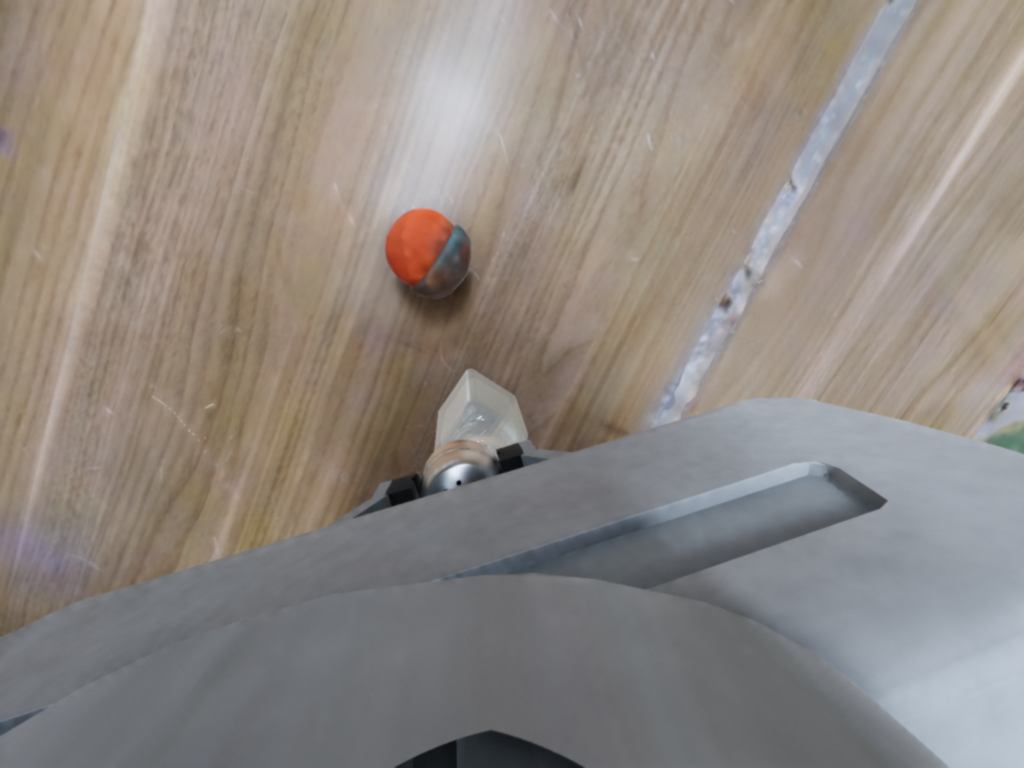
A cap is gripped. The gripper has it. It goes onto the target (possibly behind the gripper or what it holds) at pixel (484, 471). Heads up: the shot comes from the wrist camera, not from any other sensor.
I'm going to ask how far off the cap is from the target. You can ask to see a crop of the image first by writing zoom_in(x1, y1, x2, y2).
zoom_in(360, 380, 560, 580)
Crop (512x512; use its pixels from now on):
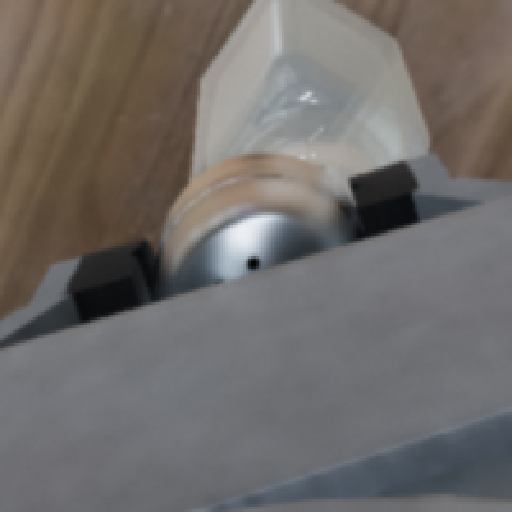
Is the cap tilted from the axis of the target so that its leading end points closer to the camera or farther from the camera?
Farther
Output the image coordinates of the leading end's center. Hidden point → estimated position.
(263, 250)
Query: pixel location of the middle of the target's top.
(319, 234)
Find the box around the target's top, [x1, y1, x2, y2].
[229, 151, 407, 312]
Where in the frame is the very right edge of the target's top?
(408, 227)
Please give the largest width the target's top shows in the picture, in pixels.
179 px
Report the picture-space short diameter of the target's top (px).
159 px
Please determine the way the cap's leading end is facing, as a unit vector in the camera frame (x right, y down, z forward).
[-0.14, -0.12, 0.98]
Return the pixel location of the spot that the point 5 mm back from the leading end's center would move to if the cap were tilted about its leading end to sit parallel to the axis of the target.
(263, 266)
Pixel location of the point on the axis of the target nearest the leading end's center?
(321, 249)
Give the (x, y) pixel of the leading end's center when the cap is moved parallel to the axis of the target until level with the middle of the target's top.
(263, 235)
